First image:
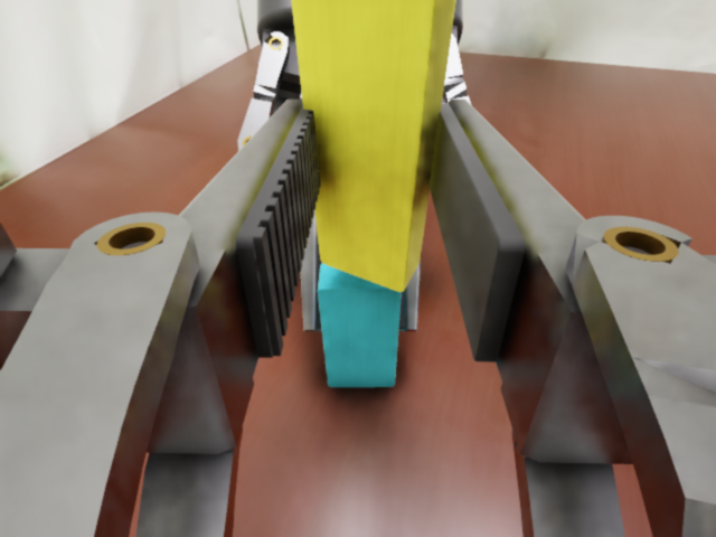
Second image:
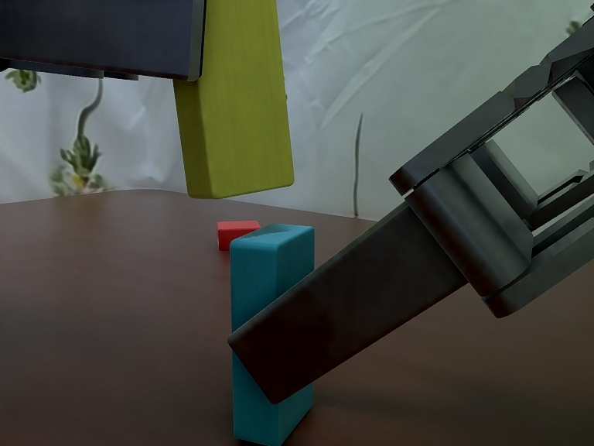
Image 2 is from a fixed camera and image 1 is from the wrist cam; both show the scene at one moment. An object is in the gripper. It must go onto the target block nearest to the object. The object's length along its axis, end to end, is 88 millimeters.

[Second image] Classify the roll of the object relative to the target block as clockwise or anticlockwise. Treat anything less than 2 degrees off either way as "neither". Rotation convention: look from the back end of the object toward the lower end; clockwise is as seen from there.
Clockwise
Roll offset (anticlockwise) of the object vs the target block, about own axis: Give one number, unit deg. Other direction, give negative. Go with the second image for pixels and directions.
-27
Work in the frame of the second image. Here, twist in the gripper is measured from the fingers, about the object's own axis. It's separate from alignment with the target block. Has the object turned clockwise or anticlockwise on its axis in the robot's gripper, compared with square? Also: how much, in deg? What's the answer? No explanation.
25 degrees clockwise
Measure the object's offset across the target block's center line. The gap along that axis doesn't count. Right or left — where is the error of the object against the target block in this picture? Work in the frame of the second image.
Left
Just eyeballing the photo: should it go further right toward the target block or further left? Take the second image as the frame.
It should go further right.
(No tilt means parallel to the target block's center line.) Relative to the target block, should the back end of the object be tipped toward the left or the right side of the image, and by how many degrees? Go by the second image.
Toward the right side, 5 degrees
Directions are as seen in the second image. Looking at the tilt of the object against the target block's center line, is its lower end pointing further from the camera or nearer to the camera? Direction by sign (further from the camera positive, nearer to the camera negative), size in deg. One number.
-2
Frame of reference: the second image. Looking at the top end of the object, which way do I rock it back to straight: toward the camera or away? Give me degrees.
Toward the camera, 2°
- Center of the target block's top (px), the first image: [359, 274]
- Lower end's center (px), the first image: [369, 264]
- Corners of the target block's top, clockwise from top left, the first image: [320, 261], [398, 260], [401, 288], [317, 289]
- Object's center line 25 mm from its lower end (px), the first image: [370, 202]
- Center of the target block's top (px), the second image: [274, 232]
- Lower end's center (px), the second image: [243, 192]
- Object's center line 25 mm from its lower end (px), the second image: [232, 102]
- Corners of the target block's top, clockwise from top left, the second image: [228, 240], [272, 222], [315, 225], [277, 244]
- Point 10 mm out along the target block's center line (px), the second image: [274, 197]
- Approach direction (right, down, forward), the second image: [0.01, 0.98, 0.19]
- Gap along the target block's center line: 11.7 mm
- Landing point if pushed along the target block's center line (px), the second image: [244, 232]
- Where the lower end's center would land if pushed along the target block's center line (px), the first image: [369, 290]
